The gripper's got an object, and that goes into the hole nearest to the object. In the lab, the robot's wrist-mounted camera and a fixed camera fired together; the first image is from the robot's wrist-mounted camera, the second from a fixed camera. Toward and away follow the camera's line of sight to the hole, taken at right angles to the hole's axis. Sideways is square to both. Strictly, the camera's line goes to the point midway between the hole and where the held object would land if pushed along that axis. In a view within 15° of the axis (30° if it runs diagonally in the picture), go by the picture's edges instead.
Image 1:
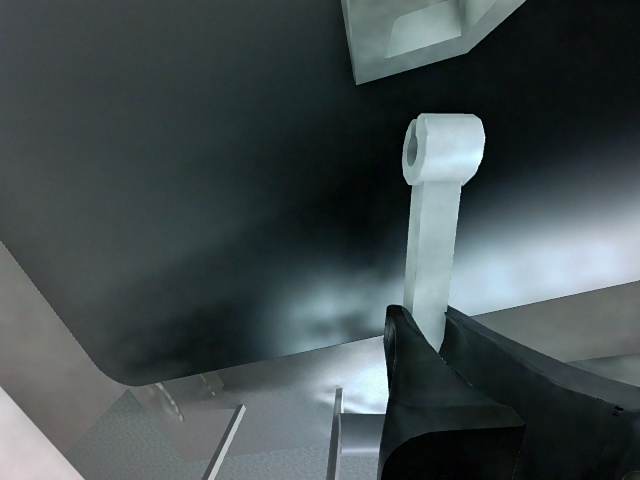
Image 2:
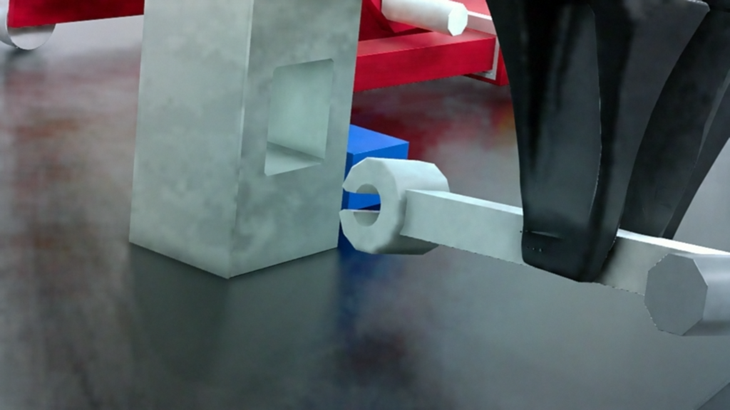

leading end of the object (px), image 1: [441, 116]
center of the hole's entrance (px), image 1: [436, 27]
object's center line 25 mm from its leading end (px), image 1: [435, 186]
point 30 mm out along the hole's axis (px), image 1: [445, 140]
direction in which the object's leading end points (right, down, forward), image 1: [0.01, -0.98, -0.20]
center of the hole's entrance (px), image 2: [299, 116]
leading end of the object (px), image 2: [366, 200]
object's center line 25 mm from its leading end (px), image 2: [426, 213]
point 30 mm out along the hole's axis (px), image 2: [384, 141]
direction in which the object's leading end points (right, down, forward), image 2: [-0.63, -0.15, 0.76]
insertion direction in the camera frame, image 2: [-0.78, -0.25, 0.58]
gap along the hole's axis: 22.5 mm
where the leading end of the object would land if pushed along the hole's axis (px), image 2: [304, 179]
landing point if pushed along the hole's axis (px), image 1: [436, 46]
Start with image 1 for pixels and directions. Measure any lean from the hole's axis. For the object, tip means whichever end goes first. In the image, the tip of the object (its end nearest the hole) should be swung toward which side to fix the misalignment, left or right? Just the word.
left
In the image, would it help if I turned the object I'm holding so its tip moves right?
No
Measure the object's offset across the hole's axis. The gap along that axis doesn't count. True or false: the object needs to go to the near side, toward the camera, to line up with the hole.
True
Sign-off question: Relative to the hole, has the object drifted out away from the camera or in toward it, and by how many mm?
Out away from the camera, 19.7 mm
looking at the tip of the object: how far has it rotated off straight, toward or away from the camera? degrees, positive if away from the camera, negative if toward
+11°
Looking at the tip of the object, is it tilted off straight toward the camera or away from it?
Away
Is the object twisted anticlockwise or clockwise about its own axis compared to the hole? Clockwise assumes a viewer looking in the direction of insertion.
clockwise
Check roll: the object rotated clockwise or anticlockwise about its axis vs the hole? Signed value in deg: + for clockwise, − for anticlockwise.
9
